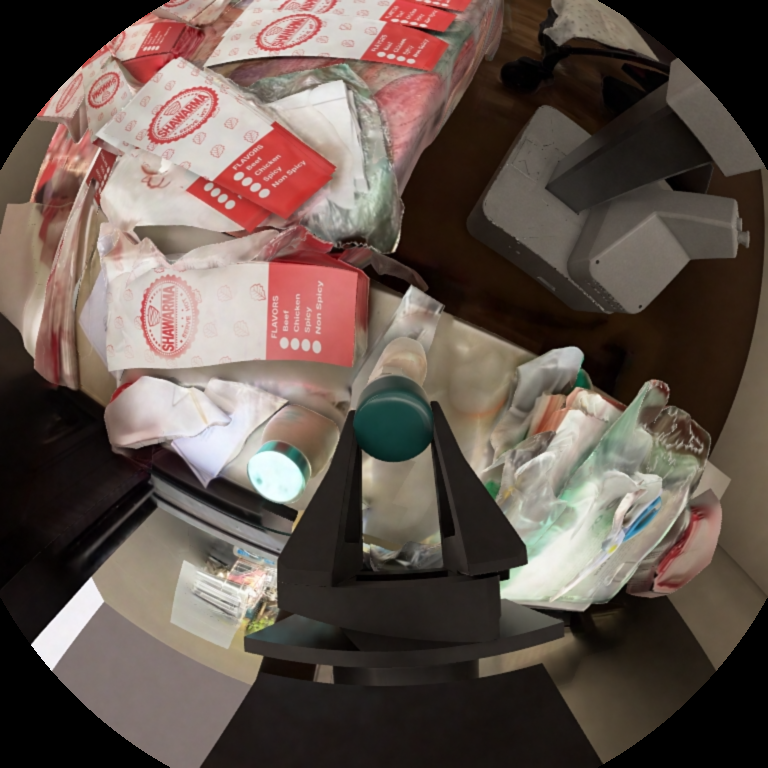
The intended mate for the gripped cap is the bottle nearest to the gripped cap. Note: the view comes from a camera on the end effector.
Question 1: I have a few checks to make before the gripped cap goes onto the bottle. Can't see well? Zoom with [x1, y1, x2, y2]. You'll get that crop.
[320, 310, 470, 460]
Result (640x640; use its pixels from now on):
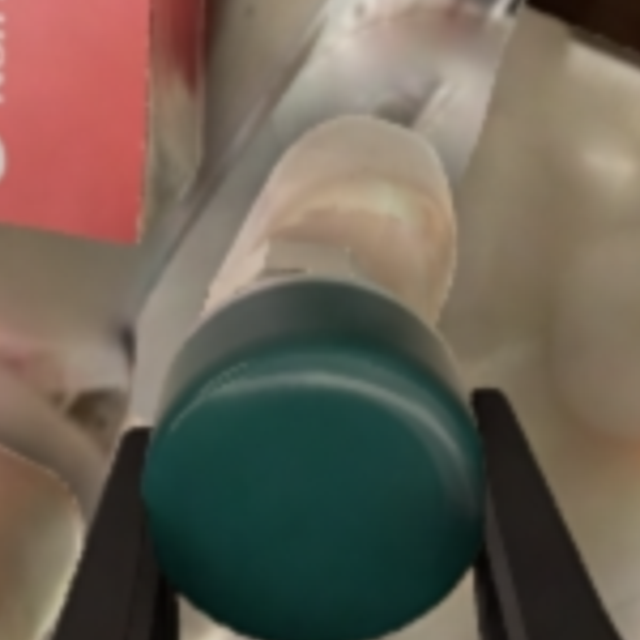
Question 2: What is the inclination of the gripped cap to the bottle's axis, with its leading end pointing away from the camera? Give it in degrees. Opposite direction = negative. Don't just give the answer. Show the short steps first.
If it were straight, the gripped cap would be seen about 20° from end-on
It's seen about 25° from end-on
Its rear end leans 25 - 20 = 5° away from the camera, so its leading end points toward the camera
Answer: -5
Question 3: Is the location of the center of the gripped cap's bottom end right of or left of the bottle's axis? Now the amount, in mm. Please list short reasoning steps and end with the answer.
Leading end at (312, 419), bottle at (297, 370)
Gap along the axis ≈ 28.3 mm
Pushed straight on, it lands at (314, 349)
Its miss has a component of 15.7 px right
Scale that way ≈ 7.35 px/mm
Offset = 15.7 / 7.35 = 2.1 mm
Answer: right, 2.1 mm
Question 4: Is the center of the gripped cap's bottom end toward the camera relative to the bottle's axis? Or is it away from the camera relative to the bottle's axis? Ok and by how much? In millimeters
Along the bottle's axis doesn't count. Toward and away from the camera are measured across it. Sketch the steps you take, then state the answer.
Leading end at (312, 419), bottle at (297, 370)
Gap along the axis ≈ 28.3 mm
Pushed straight on, it lands at (314, 349)
Its miss has a component of 21.8 px toward the camera
Scale that way ≈ 7.03 px/mm
Offset = 21.8 / 7.03 = 3.1 mm
Answer: toward, 3.1 mm
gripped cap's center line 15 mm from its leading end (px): (315, 480)
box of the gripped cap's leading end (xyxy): [158, 273, 466, 551]
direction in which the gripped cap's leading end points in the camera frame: [0.00, -0.35, 0.94]
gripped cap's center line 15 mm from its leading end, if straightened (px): (311, 467)
